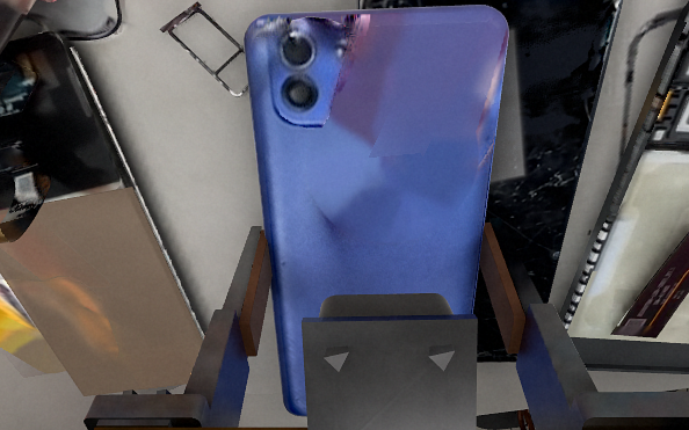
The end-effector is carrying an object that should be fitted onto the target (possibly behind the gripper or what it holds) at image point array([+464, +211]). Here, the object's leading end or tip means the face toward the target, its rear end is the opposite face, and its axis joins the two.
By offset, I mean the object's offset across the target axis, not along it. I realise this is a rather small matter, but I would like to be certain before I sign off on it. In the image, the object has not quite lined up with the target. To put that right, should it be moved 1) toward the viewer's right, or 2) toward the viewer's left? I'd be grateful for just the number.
1
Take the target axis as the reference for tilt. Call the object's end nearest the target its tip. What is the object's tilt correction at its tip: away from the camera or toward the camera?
The tip needs 4° toward the camera.
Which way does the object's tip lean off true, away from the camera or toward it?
Away
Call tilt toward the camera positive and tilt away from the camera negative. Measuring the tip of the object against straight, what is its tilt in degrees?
-4°
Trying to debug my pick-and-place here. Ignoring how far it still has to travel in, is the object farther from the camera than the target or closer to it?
Farther
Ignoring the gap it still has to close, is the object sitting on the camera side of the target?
No
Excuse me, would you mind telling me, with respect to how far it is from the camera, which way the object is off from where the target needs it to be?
Too far from the camera
